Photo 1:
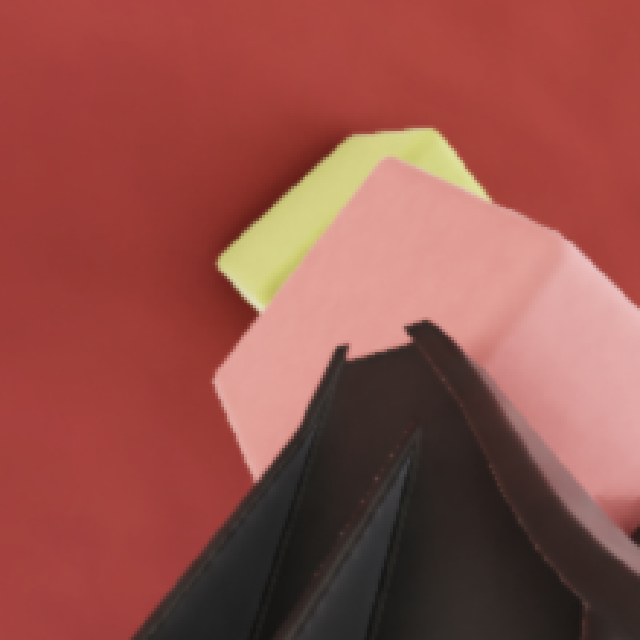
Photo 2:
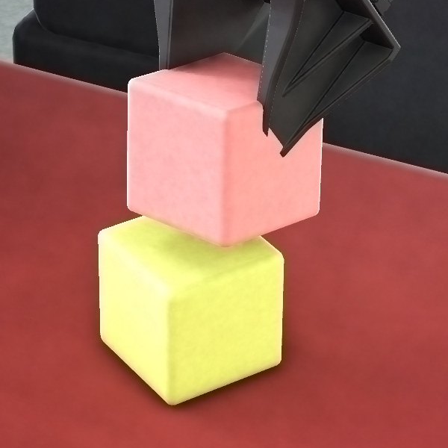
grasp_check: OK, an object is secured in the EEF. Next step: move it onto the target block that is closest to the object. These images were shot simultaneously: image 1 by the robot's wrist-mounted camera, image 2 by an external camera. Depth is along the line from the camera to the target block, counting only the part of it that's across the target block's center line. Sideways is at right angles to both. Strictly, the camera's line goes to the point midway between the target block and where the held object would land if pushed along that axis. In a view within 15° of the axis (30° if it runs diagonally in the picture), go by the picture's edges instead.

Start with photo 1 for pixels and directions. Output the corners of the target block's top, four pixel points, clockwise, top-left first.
(259, 294), (437, 125), (566, 296), (419, 458)
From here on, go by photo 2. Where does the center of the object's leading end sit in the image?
(223, 213)
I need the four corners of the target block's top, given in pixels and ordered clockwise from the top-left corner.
(97, 229), (208, 191), (283, 254), (169, 295)
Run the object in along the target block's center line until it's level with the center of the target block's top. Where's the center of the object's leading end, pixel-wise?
(222, 236)
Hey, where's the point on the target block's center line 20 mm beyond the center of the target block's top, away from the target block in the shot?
(190, 203)
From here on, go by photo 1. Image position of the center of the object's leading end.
(397, 337)
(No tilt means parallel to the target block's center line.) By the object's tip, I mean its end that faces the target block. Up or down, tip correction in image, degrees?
Down 10°
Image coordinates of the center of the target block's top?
(428, 297)
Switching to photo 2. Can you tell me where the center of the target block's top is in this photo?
(190, 241)
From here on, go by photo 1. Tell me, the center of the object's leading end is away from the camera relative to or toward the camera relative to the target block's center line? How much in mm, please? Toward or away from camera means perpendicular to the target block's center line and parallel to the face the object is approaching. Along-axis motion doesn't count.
toward, 9.5 mm
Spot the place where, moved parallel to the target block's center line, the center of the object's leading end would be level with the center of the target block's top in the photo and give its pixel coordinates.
(376, 326)
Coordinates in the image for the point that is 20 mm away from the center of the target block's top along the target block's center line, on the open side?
(468, 312)
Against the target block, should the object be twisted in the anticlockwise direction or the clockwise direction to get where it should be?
clockwise
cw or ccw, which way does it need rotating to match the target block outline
cw
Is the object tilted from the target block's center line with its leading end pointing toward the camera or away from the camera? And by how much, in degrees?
toward, 6°
